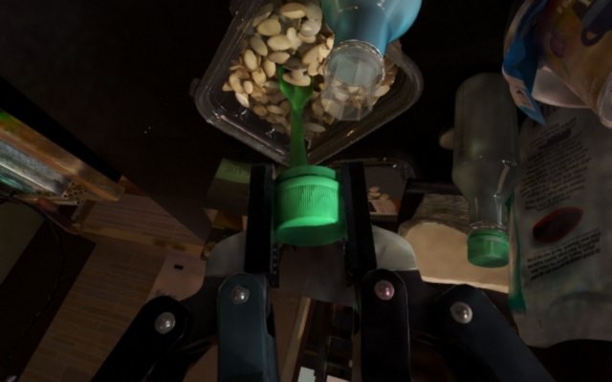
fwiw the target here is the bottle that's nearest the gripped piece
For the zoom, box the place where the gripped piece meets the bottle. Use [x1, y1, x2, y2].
[210, 50, 470, 310]
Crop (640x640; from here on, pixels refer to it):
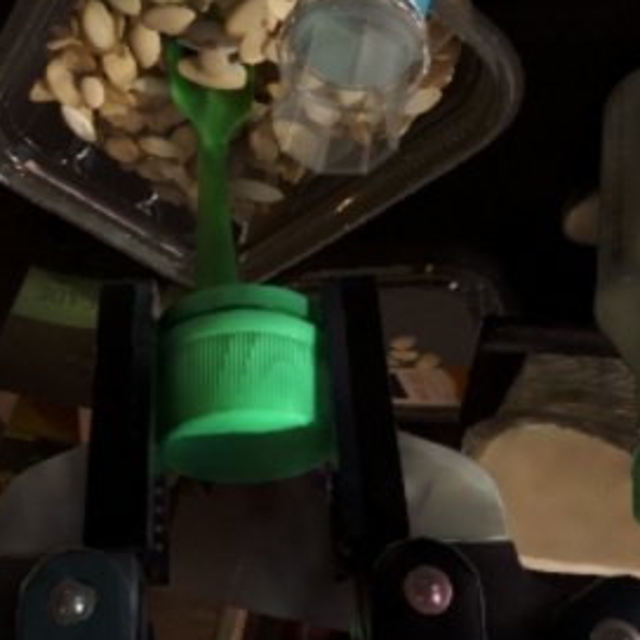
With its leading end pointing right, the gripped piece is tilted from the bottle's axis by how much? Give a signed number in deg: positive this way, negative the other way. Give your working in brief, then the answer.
Leading end at (241, 330)
10 mm back along its center line: (243, 393)
If it were straight, that would be at (225, 392)
The difference has a component of 18.4 px right
At about 7.24 px/mm, that's 18.4 / 7.24 = 2.5 mm
Its tail end leans asin(2.5 / 10) = 14° that way, so its leading end points left
=> -14
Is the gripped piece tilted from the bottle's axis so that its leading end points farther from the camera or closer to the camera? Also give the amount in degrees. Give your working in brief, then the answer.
If it were straight, the gripped piece would be seen about 62° from end-on
It's seen about 60° from end-on
Its tail end leans 62 - 60 = 2° closer to the camera, so its leading end points farther from the camera
=> 2° farther
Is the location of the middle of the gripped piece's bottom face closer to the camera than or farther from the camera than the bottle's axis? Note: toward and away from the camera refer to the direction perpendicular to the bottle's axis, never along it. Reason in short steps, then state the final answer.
Leading end at (241, 330), bottle at (333, 133)
Gap along the axis ≈ 36.5 mm
Pushed straight on, it lands at (291, 142)
Its miss has a component of 19.2 px farther from the camera
Scale that way ≈ 4.31 px/mm
Offset = 19.2 / 4.31 = 4.5 mm
=> farther
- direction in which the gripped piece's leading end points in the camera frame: [-0.03, -0.87, 0.49]
